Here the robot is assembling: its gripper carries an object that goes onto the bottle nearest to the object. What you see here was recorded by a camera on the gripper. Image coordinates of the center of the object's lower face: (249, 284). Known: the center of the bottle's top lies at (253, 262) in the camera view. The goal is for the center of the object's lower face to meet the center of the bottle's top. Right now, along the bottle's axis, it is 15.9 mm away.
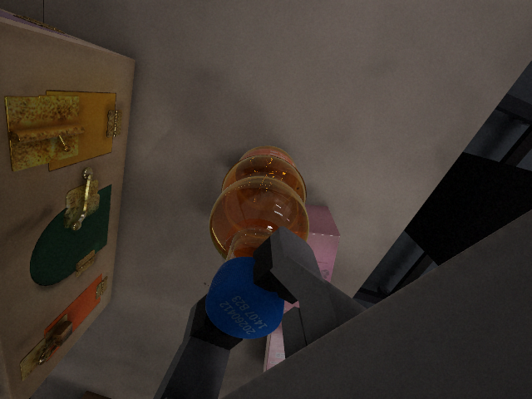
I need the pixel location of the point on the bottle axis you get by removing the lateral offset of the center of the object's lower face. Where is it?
(249, 287)
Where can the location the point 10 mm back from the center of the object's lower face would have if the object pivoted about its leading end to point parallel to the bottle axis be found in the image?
(246, 304)
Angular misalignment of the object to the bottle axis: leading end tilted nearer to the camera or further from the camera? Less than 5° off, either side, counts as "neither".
neither
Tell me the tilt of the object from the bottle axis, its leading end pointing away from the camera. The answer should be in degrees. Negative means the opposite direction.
-0.5
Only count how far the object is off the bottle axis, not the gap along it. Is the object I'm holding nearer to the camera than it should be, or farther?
It's nearer than it should be.
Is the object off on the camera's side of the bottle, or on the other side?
the camera's side
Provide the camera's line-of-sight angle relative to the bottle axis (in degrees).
39.0°
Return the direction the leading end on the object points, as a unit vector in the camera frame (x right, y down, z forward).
[0.11, -0.39, 0.91]
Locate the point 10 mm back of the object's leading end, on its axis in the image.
(245, 304)
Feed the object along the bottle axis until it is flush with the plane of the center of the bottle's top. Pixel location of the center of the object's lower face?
(253, 259)
